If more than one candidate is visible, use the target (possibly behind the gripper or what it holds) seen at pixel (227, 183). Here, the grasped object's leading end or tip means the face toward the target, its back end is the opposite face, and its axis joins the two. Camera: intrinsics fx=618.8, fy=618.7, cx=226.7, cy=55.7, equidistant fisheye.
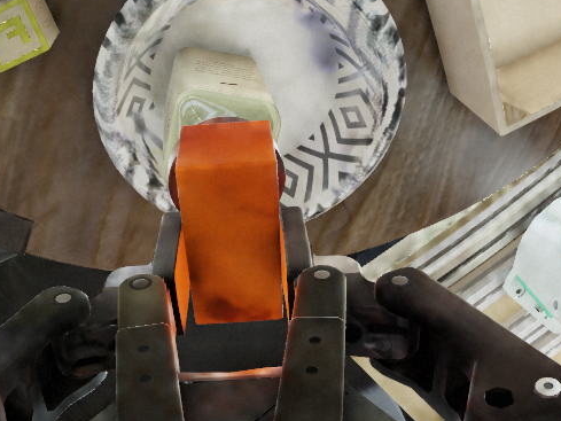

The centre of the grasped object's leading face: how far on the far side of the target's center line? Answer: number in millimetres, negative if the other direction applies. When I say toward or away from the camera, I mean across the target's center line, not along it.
-3.2

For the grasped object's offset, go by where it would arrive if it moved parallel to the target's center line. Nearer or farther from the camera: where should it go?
farther

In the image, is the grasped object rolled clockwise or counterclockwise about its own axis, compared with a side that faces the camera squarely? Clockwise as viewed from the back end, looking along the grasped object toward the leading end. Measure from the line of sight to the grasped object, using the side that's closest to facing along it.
Counterclockwise

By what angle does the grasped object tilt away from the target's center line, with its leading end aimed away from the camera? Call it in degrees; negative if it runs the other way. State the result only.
0

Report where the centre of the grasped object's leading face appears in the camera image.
(231, 200)

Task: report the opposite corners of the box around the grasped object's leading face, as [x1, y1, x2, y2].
[180, 118, 276, 271]

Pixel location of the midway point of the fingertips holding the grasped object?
(233, 237)

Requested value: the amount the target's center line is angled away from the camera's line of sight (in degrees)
29 degrees

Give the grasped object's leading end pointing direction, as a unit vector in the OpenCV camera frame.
[-0.01, -0.31, 0.95]

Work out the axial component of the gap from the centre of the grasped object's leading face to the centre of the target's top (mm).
18.4 mm

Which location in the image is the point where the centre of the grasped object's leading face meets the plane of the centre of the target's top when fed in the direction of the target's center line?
(226, 175)

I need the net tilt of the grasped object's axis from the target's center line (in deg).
5 degrees
